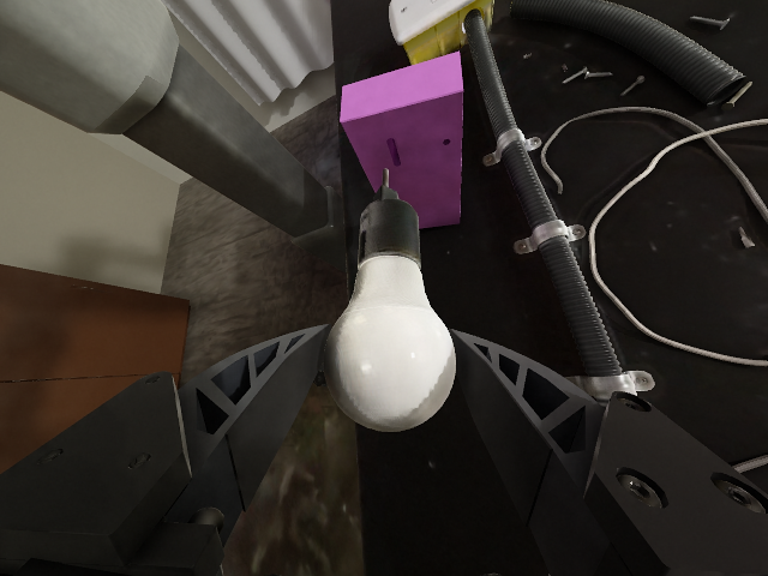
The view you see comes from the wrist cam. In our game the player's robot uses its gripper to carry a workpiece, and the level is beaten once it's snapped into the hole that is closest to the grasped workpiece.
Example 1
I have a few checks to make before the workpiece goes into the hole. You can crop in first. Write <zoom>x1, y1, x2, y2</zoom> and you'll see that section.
<zoom>230, 100, 510, 380</zoom>
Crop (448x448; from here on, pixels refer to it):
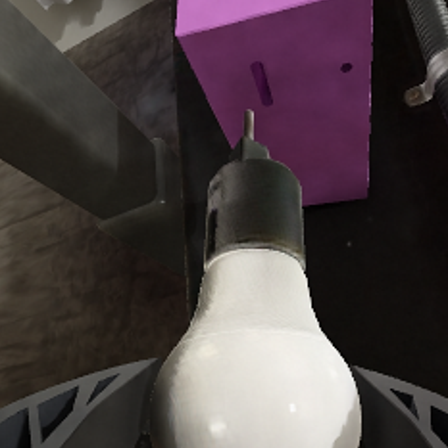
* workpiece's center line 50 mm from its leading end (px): [255, 238]
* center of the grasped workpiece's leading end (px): [254, 132]
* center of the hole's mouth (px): [262, 85]
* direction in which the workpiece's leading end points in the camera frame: [0.01, -0.91, 0.41]
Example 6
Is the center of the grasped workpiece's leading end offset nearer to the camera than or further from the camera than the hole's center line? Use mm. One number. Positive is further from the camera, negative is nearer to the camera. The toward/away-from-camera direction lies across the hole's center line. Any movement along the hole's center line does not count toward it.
+0.5
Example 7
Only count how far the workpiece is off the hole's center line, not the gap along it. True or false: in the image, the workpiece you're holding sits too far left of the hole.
True
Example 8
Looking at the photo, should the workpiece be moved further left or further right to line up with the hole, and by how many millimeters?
Further right, 3.0 mm
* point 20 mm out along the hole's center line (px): [262, 126]
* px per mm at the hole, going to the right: 2.4
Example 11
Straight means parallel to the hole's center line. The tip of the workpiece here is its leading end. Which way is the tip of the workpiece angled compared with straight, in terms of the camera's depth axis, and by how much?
Away from the camera, 8°
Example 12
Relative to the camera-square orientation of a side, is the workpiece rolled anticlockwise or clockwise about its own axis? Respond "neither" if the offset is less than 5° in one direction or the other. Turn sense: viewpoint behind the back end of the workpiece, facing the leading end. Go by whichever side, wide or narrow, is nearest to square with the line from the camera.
anticlockwise
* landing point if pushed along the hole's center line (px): [255, 86]
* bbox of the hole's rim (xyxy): [250, 61, 273, 106]
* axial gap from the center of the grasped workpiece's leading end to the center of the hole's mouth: 22.4 mm
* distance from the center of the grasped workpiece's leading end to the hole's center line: 3.0 mm
